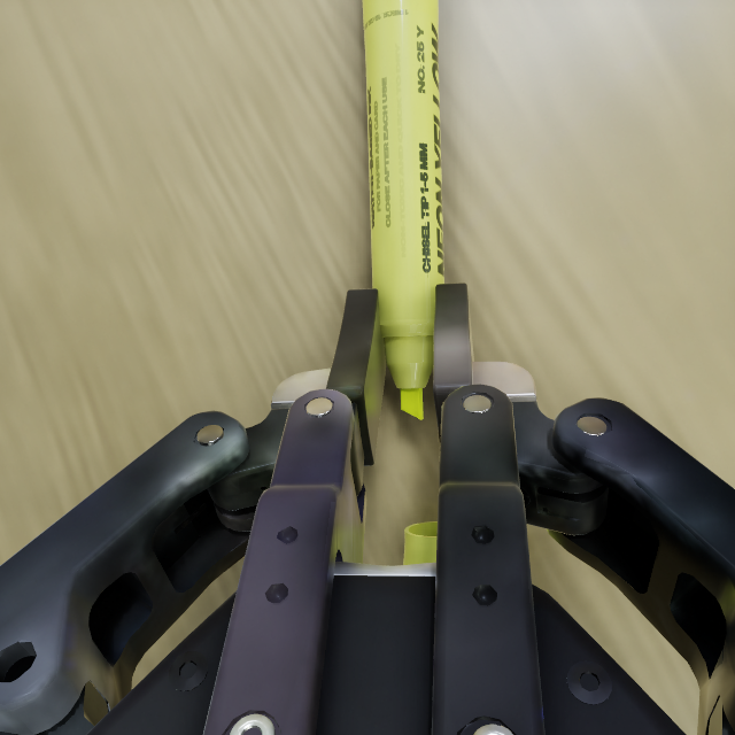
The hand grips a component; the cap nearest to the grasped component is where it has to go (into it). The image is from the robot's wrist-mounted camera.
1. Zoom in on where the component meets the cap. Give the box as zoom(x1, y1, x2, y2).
zoom(290, 240, 630, 580)
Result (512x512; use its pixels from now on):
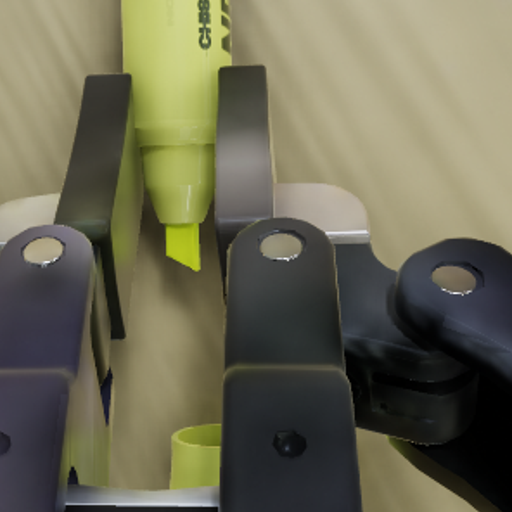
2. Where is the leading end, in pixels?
[189, 270]
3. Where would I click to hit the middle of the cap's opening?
[218, 435]
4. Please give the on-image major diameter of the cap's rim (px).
82 px
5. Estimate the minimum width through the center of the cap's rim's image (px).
21 px
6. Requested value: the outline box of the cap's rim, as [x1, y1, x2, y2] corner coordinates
[177, 425, 259, 446]
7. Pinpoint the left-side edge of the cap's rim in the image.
[176, 436]
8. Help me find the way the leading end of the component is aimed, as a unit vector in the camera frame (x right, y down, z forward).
[0.03, 1.00, 0.02]
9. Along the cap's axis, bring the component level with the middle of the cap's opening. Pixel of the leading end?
[197, 439]
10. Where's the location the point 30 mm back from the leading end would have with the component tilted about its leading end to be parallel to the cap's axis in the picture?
[180, 78]
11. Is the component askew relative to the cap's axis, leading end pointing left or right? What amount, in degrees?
Left, 1.1°
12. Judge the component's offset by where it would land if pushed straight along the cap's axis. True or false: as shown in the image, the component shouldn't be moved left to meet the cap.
True
